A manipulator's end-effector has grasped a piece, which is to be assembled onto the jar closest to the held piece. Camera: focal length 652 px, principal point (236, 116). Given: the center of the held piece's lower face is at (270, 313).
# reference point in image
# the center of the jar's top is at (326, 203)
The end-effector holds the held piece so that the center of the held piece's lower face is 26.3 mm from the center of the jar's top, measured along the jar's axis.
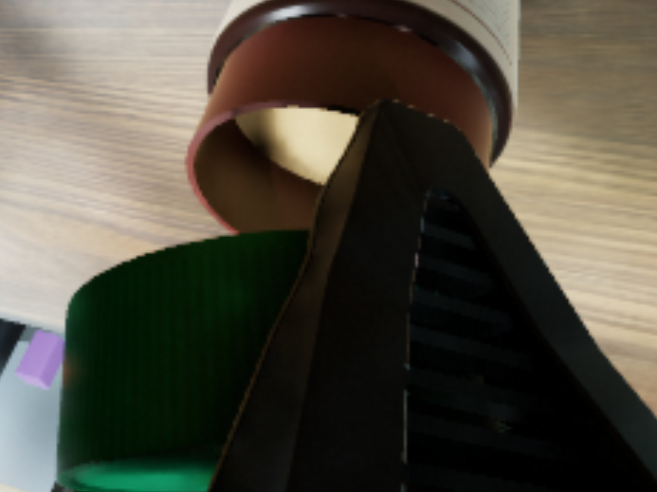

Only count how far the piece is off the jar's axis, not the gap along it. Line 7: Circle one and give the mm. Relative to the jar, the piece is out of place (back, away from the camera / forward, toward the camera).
Forward, toward the camera, 3 mm
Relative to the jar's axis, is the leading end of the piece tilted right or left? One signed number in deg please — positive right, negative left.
-20
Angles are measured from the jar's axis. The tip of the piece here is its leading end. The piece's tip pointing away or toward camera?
toward
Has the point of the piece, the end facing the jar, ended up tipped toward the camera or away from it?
Toward the camera
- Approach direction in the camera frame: [0.29, -0.74, 0.61]
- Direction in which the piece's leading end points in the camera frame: [-0.06, -0.82, 0.57]
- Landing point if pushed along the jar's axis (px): (305, 189)
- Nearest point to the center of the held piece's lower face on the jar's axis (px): (294, 327)
